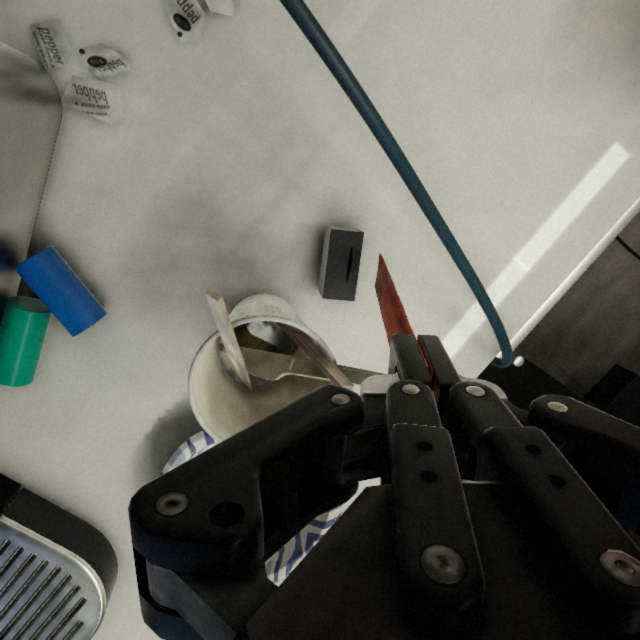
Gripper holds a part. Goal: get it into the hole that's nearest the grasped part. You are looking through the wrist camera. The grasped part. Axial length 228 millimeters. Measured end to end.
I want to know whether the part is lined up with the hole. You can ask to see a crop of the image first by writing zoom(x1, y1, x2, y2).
zoom(310, 210, 450, 350)
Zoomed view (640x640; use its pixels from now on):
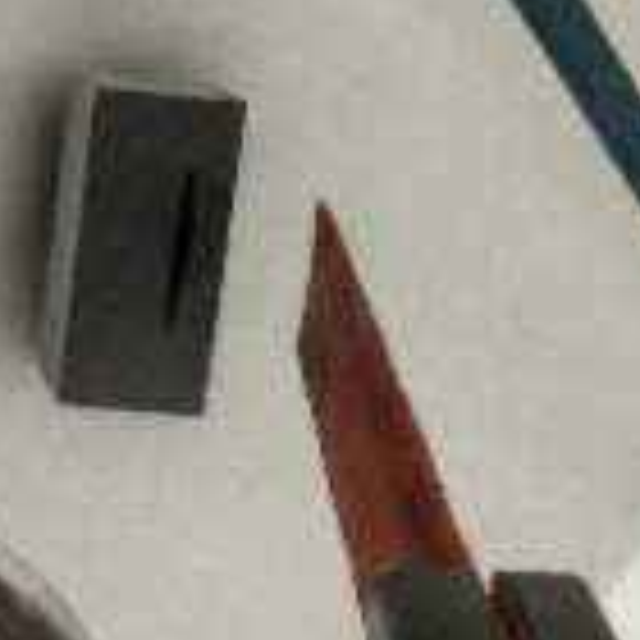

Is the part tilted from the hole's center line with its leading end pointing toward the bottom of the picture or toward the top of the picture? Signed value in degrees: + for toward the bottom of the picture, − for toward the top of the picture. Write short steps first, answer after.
Leading end at (308, 273)
50 mm back along its center line: (329, 336)
If it were straight, that would be at (391, 340)
The difference has a component of 4.3 px toward the top of the picture
At about 7.04 px/mm, that's 4.3 / 7.04 = 0.6 mm
Its back end leans asin(0.6 / 50) = 1° that way, so its leading end points toward the bottom of the picture
Answer: +1

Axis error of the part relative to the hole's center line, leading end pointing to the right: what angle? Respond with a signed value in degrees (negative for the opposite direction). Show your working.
Leading end at (308, 273)
50 mm back along its center line: (329, 336)
If it were straight, that would be at (391, 340)
The difference has a component of 60.6 px to the left
At about 7.02 px/mm, that's 60.6 / 7.02 = 8.6 mm
Its back end leans asin(8.6 / 50) = 10° that way, so its leading end points to the right
Answer: +10

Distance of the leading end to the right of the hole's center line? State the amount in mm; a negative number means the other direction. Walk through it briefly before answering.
Leading end at (308, 273), hole at (181, 253)
Gap along the axis ≈ 2.8 mm
Pushed straight in, it lands at (304, 270)
Its miss has a component of 123.9 px to the right
Scale that way ≈ 6.11 px/mm
Offset = 123.9 / 6.11 = 20.3 mm
Answer: +20.3

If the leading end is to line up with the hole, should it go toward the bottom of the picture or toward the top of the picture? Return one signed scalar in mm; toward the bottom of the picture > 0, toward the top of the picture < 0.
-3.3

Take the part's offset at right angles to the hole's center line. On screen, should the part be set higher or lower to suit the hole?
higher
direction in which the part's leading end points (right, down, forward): [0.06, -0.27, 0.96]
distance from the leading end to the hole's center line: 20.5 mm
